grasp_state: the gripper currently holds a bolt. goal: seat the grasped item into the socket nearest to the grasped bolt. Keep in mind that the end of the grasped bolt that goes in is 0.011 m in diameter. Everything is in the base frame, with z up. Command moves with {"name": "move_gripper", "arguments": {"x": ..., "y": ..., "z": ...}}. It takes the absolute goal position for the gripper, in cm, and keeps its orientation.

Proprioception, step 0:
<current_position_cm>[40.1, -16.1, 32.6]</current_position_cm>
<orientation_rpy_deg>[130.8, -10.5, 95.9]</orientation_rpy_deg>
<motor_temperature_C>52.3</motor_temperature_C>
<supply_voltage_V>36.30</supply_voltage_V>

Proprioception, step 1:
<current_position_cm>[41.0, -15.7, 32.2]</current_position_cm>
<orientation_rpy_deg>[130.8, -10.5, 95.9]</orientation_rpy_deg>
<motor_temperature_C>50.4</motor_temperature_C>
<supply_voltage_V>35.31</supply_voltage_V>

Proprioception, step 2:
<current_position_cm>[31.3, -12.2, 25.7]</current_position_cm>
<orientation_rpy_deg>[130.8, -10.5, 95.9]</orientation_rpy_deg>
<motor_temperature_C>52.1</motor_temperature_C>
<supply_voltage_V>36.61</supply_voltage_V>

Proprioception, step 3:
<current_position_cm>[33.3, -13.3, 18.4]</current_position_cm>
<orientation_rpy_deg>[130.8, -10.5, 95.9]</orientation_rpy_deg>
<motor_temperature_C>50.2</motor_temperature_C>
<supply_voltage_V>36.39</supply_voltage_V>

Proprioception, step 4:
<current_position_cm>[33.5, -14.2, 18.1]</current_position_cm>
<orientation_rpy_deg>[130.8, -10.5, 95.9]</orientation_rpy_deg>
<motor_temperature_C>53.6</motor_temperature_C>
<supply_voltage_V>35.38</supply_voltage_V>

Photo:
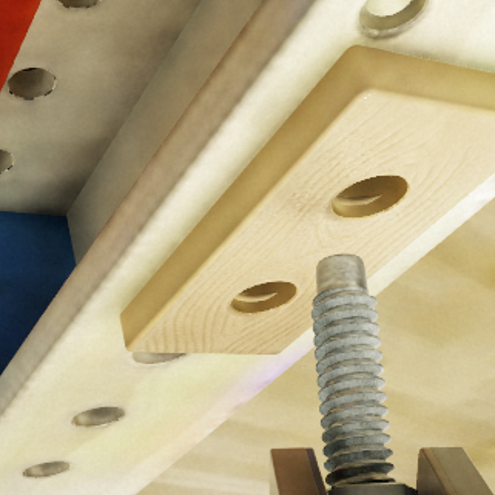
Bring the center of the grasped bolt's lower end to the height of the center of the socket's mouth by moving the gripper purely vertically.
{"name": "move_gripper", "arguments": {"x": 33.5, "y": -14.2, "z": 17.1}}
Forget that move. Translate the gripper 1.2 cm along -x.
{"name": "move_gripper", "arguments": {"x": 32.3, "y": -14.2, "z": 18.1}}
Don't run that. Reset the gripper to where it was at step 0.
{"name": "move_gripper", "arguments": {"x": 40.1, "y": -16.1, "z": 32.6}}
